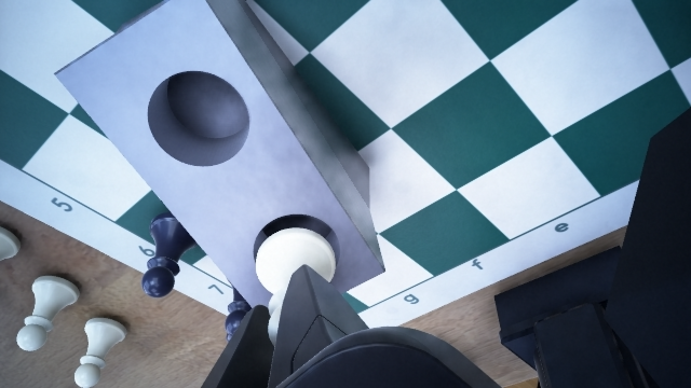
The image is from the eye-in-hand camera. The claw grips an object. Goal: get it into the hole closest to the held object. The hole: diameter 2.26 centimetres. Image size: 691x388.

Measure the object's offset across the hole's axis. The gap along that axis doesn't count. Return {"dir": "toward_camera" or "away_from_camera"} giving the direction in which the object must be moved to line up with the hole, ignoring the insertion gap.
{"dir": "toward_camera"}

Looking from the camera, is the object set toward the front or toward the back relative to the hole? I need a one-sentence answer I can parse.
It is set toward the back.

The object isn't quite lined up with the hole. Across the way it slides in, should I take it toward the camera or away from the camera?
toward
